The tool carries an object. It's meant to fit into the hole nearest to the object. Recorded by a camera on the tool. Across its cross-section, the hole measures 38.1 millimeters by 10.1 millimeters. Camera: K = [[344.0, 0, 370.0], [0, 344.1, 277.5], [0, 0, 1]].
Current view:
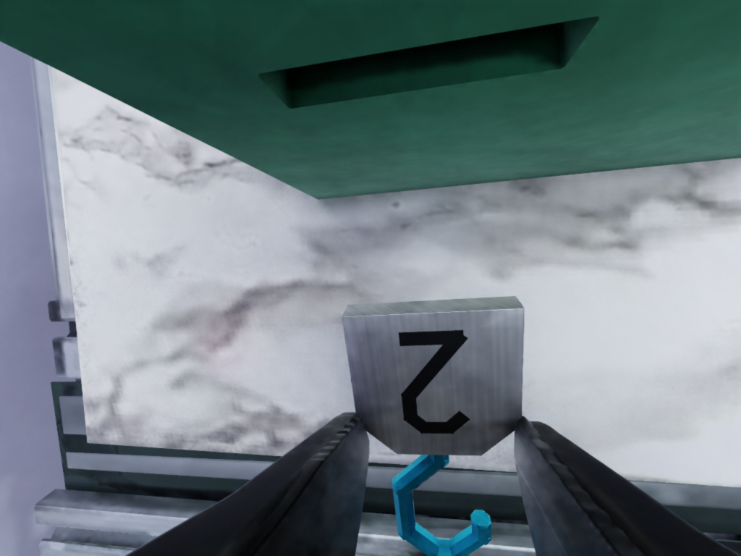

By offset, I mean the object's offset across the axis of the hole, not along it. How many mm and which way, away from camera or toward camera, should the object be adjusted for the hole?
22.2 mm toward the camera.

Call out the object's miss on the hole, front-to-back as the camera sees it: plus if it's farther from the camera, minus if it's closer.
+22.2 mm

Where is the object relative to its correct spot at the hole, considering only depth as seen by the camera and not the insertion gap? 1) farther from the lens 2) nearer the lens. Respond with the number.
1

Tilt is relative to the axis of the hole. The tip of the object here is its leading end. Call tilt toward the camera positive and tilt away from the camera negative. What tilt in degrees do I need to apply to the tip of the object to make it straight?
-15°
